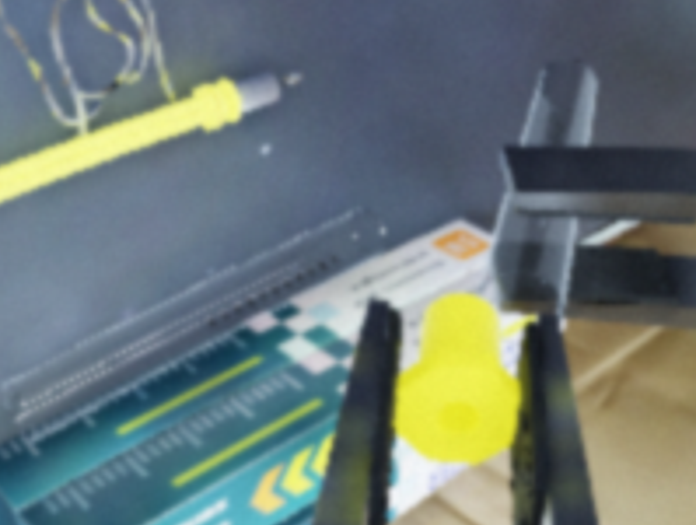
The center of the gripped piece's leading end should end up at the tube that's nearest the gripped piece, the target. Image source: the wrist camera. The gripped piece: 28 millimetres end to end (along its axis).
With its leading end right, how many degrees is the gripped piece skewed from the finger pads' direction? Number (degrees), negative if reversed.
0
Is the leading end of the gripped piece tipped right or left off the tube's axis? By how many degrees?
Left, 9 deg
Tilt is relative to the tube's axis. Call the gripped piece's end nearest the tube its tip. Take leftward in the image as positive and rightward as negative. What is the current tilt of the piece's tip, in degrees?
9°
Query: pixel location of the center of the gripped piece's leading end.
[461, 324]
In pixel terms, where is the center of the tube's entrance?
[518, 309]
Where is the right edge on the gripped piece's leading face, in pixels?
[499, 330]
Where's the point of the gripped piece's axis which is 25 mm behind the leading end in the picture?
[458, 406]
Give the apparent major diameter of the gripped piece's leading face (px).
79 px
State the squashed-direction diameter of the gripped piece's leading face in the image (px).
63 px
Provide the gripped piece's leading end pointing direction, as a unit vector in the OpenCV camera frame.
[-0.02, -0.64, 0.77]
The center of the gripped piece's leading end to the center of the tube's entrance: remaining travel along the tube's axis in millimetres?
9 mm
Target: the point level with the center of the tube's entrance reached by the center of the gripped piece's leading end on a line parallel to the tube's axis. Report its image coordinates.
[468, 300]
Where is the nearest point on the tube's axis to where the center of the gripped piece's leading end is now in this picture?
[513, 333]
